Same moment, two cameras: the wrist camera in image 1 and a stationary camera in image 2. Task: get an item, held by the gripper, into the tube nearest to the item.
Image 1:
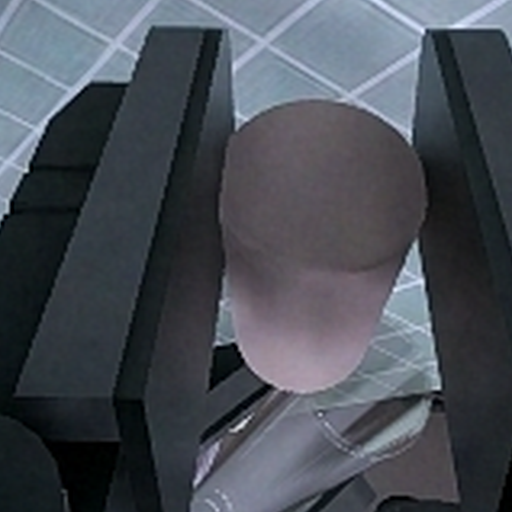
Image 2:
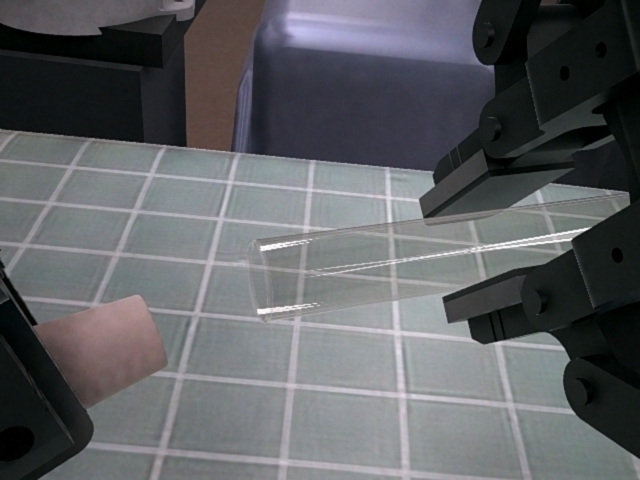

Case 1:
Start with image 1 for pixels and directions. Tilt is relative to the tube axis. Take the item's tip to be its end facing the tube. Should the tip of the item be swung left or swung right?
It should be swung left.
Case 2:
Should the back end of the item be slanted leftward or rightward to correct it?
It should be slanted rightward.
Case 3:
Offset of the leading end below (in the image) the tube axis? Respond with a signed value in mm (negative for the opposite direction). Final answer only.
0.8
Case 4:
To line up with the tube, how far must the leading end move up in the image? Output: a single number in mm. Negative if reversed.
0.8
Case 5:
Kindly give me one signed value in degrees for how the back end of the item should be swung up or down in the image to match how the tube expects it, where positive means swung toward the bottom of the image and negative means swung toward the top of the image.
+11°
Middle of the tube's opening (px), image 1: (369,378)
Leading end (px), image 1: (302,324)
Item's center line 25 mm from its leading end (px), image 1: (320,191)
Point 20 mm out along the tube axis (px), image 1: (414,338)
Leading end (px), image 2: (153,329)
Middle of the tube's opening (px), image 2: (256,281)
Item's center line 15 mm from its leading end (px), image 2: (79,360)
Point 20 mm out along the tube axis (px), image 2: (167,294)
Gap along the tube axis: 25.1 mm
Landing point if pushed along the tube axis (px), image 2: (275,310)
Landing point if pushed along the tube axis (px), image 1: (262,379)
